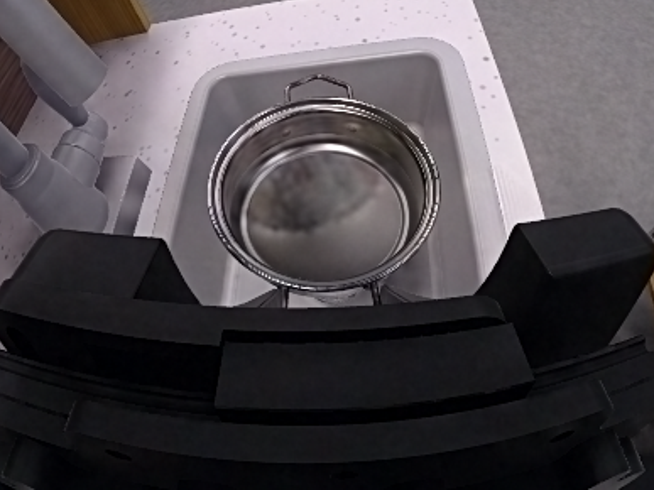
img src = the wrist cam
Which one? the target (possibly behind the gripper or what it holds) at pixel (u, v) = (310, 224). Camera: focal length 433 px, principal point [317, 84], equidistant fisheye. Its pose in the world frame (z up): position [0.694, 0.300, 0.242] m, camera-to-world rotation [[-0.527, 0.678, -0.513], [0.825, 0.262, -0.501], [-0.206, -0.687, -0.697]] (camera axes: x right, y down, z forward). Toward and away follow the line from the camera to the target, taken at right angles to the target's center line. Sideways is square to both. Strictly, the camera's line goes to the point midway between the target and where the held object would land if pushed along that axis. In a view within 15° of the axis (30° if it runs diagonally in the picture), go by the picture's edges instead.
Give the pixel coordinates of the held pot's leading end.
[324, 214]
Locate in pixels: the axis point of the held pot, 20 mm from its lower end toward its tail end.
[323, 192]
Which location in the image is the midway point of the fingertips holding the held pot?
[328, 296]
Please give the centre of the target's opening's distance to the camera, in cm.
21.9 cm
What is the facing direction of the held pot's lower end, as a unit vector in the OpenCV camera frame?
[0.03, 0.73, 0.68]
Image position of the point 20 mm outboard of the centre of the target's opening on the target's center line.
[300, 206]
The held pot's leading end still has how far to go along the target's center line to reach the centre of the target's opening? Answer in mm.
8.5 mm
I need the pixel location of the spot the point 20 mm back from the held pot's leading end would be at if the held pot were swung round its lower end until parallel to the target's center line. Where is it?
[315, 194]
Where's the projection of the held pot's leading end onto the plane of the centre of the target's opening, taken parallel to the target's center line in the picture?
[327, 222]
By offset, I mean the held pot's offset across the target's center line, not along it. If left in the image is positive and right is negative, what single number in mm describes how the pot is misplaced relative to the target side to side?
-8.4 mm
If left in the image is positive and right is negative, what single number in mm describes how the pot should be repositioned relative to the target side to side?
+8.4 mm
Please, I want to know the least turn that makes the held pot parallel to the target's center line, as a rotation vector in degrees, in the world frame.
[7, 8, 0]
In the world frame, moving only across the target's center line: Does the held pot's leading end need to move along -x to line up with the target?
No
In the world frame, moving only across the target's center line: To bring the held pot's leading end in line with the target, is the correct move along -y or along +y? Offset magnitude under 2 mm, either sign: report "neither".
-y
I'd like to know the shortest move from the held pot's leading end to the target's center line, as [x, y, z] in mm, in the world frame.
[5.2, -7.2, 0.0]
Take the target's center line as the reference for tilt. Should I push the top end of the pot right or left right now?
Left
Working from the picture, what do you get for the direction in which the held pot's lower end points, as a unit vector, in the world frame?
[0.13, -0.13, -0.98]
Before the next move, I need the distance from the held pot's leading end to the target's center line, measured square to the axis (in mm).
8.9 mm
